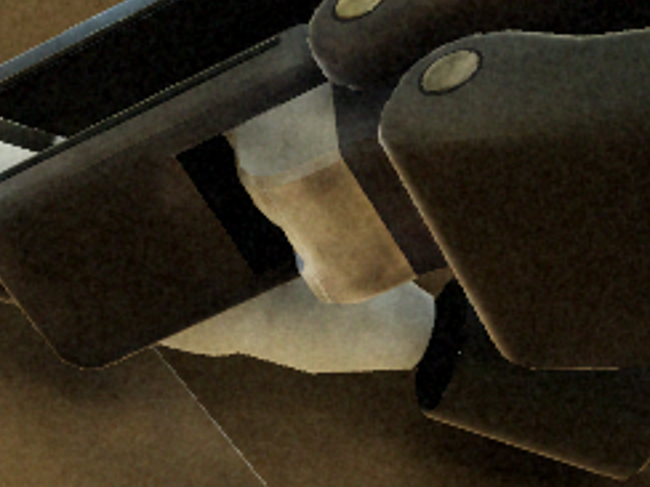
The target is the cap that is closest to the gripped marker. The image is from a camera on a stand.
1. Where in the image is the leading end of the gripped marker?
[418, 331]

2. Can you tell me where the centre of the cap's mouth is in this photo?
[443, 345]

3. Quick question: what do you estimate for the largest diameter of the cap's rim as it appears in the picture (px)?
139 px

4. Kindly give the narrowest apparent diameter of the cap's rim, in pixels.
39 px

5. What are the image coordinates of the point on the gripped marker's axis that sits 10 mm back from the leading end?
[330, 306]

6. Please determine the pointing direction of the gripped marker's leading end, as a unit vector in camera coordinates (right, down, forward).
[0.94, 0.26, 0.22]

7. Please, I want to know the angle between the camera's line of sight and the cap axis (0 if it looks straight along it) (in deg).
73.9°

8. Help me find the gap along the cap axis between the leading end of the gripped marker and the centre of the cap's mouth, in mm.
2.7 mm

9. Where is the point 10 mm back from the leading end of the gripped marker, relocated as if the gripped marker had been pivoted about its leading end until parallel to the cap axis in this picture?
[327, 309]

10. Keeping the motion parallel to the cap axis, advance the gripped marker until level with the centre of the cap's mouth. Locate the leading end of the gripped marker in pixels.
[443, 337]

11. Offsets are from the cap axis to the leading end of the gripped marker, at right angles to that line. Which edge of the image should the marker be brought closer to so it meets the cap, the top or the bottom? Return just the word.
bottom

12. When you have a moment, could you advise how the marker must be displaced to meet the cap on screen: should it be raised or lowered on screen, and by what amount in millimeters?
Lowered, 0.8 mm

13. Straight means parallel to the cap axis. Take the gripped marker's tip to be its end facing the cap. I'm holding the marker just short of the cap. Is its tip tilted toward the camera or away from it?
Away from the camera.

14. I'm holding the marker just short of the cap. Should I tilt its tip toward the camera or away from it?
Toward the camera.
